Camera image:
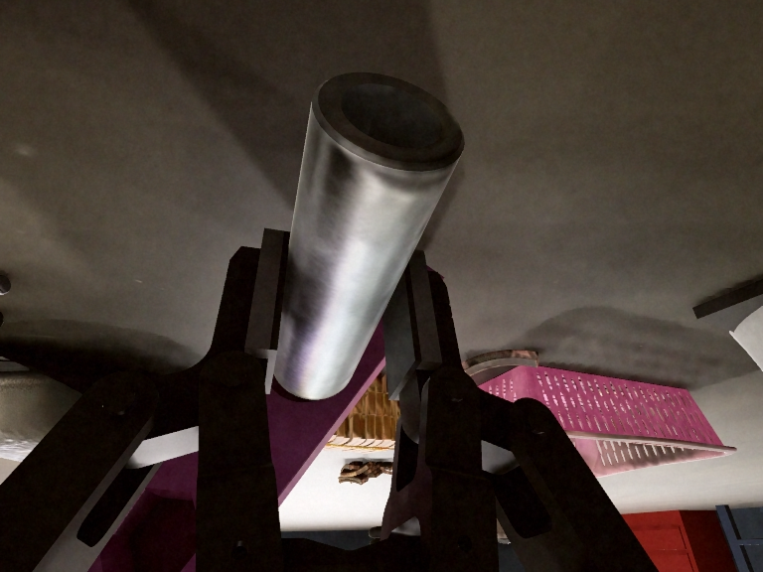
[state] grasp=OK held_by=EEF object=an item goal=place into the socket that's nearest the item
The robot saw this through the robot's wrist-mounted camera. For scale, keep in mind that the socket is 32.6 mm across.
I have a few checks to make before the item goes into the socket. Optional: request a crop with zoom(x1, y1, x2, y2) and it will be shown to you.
zoom(170, 100, 540, 470)
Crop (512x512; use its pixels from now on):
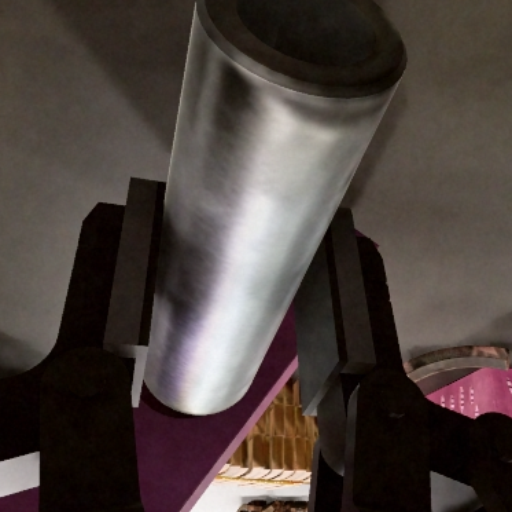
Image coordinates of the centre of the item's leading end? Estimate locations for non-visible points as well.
(198, 361)
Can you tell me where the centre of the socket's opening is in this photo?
(186, 363)
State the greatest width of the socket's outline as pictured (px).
112 px
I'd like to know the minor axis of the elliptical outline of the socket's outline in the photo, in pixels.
105 px
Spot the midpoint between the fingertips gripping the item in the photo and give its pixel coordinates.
(234, 245)
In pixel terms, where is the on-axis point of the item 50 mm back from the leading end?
(234, 246)
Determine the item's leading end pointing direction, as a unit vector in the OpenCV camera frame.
[-0.26, 0.59, 0.76]
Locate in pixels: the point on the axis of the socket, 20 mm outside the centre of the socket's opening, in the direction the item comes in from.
(190, 336)
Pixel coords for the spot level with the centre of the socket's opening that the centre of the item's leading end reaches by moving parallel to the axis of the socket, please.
(192, 385)
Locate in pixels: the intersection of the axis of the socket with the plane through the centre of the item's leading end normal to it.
(190, 337)
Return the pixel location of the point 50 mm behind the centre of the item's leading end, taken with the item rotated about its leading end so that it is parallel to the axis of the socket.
(217, 269)
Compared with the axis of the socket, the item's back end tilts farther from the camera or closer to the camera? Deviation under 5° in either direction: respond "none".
farther
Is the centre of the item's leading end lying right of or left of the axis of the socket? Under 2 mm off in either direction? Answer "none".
right
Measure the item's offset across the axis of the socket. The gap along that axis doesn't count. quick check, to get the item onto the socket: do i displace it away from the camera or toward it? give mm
away from the camera, 6 mm
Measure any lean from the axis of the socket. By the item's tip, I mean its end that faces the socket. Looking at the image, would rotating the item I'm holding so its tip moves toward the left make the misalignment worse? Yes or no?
Yes
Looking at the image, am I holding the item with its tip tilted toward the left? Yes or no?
Yes
